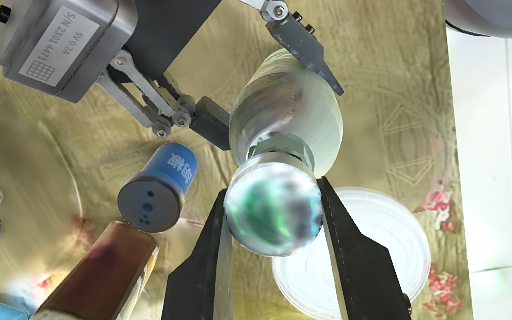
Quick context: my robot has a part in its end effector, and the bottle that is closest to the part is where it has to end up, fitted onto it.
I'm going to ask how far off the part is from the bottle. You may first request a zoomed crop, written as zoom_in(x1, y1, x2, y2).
zoom_in(200, 90, 340, 230)
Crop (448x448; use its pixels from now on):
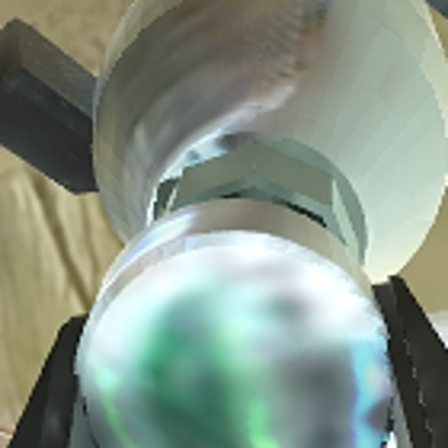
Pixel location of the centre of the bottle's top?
[250, 276]
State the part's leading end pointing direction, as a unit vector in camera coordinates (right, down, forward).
[0.05, -0.26, 0.96]
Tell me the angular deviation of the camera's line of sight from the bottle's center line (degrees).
25.7
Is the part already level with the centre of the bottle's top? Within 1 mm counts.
no
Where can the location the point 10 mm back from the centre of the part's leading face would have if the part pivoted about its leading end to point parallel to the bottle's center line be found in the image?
[231, 388]
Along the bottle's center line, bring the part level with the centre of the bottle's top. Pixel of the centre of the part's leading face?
[245, 272]
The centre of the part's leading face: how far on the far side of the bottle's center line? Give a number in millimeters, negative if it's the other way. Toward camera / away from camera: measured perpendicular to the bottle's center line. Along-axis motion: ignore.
-0.4
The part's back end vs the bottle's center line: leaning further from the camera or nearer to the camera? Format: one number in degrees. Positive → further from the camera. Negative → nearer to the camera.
-8.3
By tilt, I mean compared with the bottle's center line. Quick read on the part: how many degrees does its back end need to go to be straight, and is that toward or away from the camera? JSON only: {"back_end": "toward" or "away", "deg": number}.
{"back_end": "away", "deg": 8.3}
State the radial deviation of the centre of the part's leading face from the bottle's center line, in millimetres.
0.7
